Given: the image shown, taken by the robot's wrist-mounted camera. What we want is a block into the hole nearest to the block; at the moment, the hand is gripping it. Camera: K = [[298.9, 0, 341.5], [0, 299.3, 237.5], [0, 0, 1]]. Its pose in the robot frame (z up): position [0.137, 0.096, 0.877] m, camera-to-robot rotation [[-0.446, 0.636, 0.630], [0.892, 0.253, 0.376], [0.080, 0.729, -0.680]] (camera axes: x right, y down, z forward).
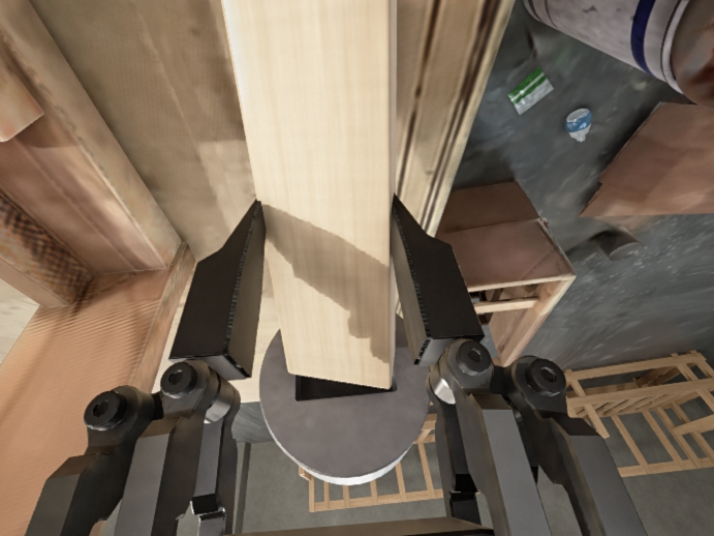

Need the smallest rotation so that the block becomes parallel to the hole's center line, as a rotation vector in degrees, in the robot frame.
[-12, 21, 1]
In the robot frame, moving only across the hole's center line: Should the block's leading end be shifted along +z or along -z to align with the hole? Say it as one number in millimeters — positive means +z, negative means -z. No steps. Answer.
0.0
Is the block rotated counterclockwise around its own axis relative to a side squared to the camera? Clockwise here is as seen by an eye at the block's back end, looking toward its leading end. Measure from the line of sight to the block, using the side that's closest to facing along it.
No
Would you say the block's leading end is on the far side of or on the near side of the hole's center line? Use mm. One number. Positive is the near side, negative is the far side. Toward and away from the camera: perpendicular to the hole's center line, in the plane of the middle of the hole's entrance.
0.0
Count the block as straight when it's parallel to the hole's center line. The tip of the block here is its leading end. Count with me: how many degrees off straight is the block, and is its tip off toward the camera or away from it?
24 degrees, toward the camera.
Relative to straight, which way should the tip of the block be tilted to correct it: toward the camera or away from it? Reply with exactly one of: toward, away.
away
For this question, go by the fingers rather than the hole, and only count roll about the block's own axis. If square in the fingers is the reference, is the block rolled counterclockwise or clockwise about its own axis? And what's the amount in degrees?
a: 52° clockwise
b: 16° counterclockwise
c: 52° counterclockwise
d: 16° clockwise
d
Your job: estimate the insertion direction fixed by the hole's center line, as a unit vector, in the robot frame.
[0.87, 0.49, 0.00]
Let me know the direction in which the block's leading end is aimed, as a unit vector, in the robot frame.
[0.80, 0.44, 0.41]
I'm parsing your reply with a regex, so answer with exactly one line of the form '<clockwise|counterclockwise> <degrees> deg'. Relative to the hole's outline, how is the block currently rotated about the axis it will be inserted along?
clockwise 17 deg
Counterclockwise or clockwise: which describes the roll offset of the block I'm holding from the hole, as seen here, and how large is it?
Clockwise, 17°.
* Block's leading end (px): [343, 361]
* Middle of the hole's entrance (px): [344, 369]
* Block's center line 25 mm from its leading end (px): [339, 319]
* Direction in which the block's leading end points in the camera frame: [0.06, 0.92, 0.39]
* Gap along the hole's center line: 9.7 mm
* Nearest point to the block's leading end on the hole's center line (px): [343, 361]
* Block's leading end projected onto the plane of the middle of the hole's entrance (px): [343, 369]
